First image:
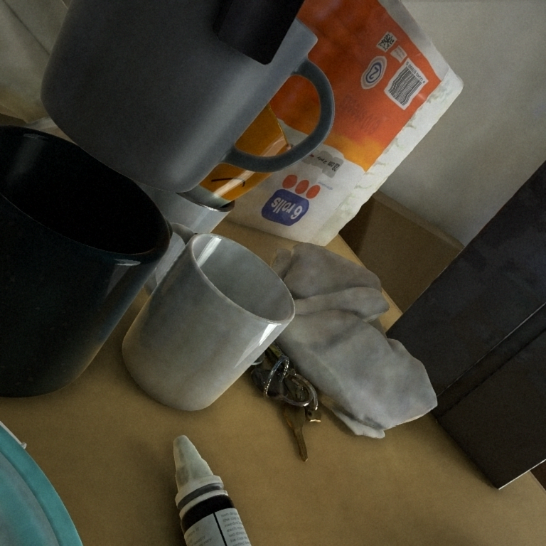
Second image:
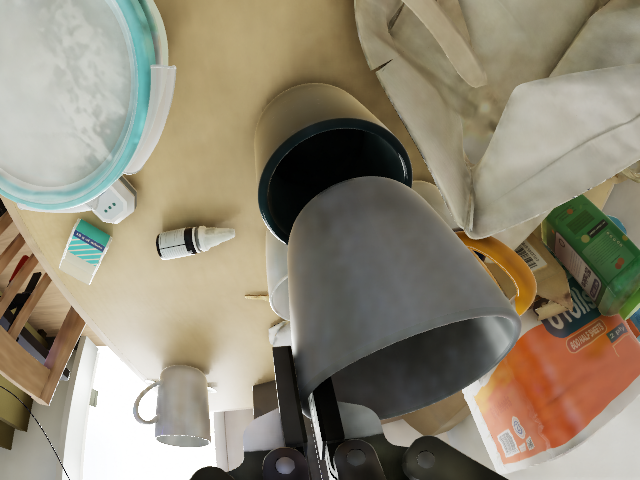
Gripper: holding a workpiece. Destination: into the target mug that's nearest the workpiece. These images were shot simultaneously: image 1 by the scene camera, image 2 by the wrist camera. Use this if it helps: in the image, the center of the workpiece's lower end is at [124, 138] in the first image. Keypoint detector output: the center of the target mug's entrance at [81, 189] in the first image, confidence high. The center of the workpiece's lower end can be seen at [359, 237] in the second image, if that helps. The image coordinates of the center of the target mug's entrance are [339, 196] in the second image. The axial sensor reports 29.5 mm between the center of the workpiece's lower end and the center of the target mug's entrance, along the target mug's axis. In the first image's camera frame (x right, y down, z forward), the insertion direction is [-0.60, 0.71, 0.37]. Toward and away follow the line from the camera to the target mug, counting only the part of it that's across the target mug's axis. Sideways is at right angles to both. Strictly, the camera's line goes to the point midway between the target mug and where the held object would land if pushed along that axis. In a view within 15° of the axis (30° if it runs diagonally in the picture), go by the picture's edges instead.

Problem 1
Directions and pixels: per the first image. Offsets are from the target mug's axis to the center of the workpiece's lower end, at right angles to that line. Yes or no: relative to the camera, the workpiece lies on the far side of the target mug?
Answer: Yes

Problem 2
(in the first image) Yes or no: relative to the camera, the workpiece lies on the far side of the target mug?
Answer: Yes

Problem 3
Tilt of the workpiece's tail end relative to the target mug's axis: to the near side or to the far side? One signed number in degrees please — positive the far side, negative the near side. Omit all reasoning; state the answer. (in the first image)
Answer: -1
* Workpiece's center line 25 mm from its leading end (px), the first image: [152, 91]
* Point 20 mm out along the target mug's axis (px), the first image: [101, 154]
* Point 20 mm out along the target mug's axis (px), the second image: [348, 216]
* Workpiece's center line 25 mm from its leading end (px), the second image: [373, 270]
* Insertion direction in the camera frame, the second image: [-0.19, -0.65, 0.74]
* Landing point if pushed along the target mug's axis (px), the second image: [345, 205]
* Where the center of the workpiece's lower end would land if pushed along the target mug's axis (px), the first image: [93, 189]

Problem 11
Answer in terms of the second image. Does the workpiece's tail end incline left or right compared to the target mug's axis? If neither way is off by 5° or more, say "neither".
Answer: neither

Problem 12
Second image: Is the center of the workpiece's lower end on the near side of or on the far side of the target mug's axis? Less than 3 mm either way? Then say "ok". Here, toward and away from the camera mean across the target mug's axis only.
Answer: Far side

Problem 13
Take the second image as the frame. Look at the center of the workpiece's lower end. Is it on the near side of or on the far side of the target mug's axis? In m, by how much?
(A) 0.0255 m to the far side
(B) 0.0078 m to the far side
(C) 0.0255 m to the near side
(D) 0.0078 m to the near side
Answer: B
